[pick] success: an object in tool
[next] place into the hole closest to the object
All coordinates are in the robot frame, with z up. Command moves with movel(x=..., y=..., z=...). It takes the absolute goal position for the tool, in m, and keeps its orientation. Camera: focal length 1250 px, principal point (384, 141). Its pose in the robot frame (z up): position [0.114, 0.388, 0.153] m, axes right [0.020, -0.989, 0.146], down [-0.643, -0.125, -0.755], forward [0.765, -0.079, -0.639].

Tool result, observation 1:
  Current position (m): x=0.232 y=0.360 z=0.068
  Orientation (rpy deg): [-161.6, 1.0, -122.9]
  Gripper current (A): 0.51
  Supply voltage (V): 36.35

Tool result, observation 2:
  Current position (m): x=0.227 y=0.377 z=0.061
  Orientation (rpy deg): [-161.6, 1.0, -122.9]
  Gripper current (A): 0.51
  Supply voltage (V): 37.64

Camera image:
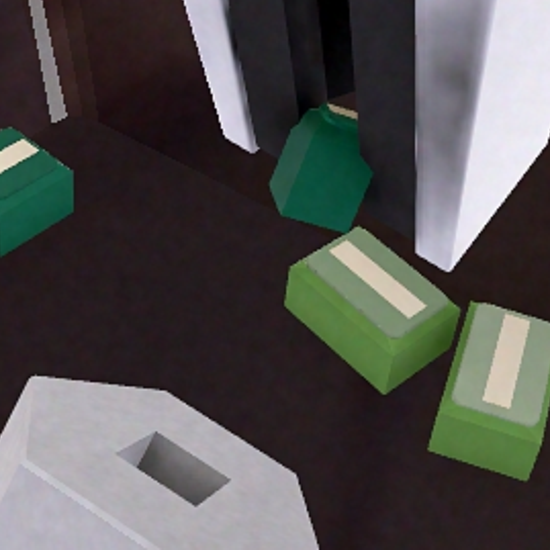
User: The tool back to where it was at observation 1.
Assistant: movel(x=0.232, y=0.360, z=0.068)

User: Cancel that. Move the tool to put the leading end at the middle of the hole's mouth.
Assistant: movel(x=0.212, y=0.388, z=0.033)
